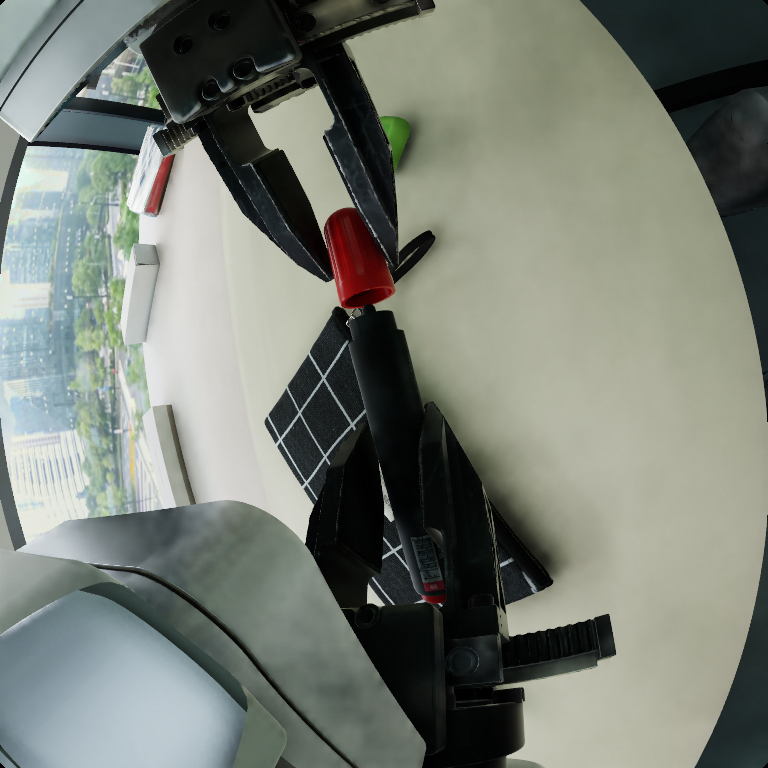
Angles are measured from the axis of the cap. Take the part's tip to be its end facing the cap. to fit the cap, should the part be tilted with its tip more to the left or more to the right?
left
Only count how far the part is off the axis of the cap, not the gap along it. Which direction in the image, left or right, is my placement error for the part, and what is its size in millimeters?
Left, 1 mm
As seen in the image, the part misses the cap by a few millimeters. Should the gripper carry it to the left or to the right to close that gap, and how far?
To the right, 1 mm
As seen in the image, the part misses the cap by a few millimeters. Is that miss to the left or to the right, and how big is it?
To the left, 1 mm
